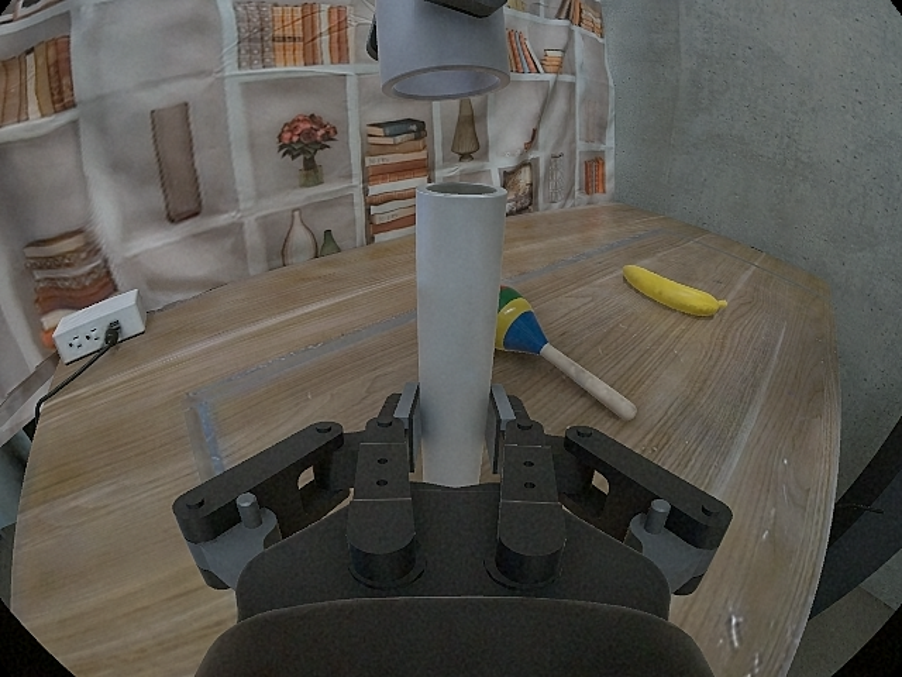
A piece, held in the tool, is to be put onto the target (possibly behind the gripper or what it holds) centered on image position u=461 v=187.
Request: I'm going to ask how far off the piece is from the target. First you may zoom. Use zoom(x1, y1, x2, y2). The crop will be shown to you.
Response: zoom(220, 0, 560, 340)
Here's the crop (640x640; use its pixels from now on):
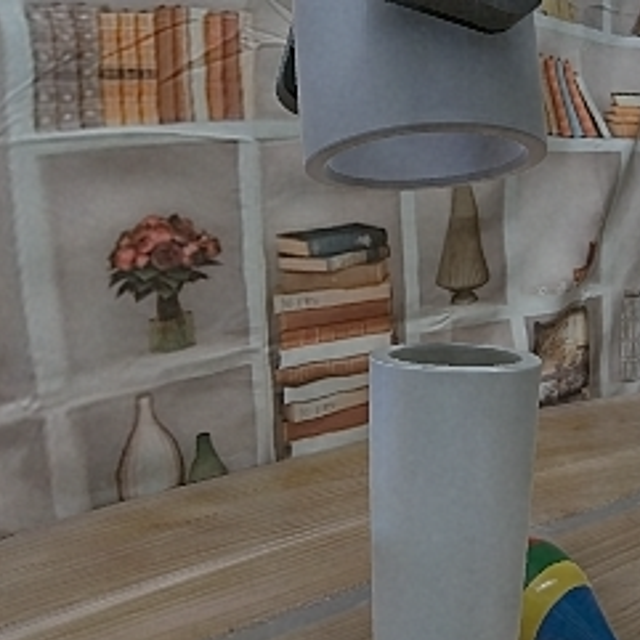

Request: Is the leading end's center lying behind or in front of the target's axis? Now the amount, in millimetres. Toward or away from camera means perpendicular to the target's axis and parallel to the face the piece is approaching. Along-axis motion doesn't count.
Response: Hard to tell from this view: somewhere between 12.0 mm in front and 1.0 mm in front. I'd look again from closer, or from another side.

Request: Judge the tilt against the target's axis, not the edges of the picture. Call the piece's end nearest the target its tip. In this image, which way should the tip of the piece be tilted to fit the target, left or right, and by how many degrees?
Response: Left, 5 degrees

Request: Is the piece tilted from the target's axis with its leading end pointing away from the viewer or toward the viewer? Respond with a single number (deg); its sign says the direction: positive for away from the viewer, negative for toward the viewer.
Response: -10
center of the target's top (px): (455, 353)
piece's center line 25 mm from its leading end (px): (412, 14)
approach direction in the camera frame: [-0.01, 0.85, 0.53]

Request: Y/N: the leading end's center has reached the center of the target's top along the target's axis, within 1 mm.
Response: no
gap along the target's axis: 29.3 mm
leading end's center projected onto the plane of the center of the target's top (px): (423, 360)
